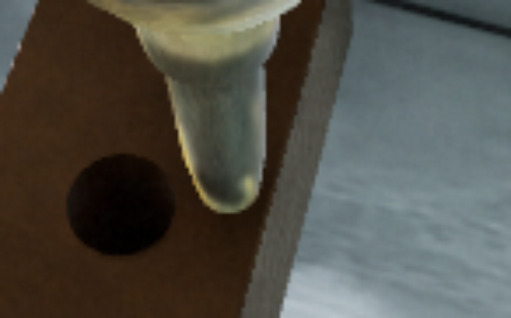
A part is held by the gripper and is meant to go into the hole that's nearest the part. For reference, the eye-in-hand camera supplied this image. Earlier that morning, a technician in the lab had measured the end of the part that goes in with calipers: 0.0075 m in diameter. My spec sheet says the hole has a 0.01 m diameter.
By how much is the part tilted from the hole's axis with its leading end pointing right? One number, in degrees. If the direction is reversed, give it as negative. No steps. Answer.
+1

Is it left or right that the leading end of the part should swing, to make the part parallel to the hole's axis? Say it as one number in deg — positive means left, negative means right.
+1

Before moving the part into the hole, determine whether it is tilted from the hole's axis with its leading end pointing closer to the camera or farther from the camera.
farther

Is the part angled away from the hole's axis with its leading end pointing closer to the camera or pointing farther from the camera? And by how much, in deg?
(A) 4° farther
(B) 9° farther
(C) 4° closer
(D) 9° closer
A

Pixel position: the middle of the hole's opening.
[120, 203]

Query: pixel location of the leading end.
[229, 187]

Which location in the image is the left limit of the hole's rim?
[66, 213]

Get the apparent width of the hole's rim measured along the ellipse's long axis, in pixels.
110

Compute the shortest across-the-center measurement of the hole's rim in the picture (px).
100

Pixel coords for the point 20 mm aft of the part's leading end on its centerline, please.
[213, 82]

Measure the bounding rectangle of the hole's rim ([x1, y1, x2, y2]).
[66, 154, 175, 255]

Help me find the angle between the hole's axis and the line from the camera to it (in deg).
29

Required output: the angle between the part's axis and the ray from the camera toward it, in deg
25

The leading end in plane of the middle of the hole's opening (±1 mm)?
yes

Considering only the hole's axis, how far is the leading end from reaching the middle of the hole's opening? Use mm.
1 mm

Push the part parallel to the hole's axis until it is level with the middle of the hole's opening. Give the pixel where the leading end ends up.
[229, 191]
